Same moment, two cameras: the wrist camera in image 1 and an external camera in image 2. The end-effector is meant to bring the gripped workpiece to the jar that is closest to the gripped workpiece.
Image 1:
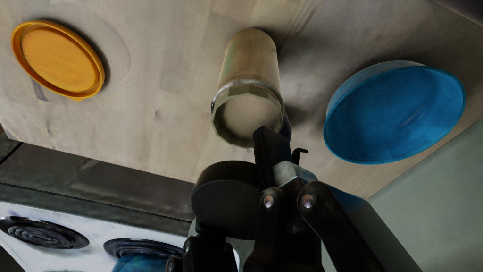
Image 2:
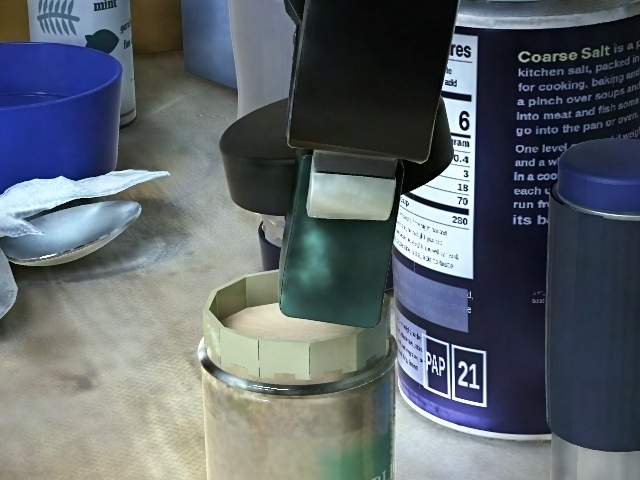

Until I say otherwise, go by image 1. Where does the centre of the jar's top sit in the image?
(246, 123)
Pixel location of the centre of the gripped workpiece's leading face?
(241, 193)
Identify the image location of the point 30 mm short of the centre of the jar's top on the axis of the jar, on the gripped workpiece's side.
(244, 161)
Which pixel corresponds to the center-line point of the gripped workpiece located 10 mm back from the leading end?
(237, 208)
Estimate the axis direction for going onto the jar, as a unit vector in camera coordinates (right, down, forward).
[0.06, -0.69, 0.72]
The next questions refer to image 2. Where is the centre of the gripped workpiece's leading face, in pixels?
(342, 173)
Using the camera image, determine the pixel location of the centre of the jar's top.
(296, 303)
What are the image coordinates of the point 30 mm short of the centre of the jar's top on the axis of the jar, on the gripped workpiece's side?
(294, 183)
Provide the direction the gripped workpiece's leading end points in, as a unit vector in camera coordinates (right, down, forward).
[0.19, 0.91, 0.37]
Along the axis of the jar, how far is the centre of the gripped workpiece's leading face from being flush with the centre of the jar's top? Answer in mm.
37.5 mm
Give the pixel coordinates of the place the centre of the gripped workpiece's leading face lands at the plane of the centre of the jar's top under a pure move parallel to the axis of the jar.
(343, 329)
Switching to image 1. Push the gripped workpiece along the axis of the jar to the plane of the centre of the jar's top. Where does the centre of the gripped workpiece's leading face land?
(244, 144)
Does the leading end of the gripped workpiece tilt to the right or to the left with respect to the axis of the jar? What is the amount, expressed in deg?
right, 8°
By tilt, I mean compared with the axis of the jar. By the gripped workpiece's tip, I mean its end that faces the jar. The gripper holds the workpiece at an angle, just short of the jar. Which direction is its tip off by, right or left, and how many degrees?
Right, 8 degrees
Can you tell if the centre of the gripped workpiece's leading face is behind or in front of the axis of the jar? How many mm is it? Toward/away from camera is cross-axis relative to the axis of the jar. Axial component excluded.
behind, 18.2 mm
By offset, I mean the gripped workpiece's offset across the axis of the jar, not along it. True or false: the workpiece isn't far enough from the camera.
False
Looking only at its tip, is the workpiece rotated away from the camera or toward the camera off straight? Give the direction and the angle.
Away from the camera, 6°
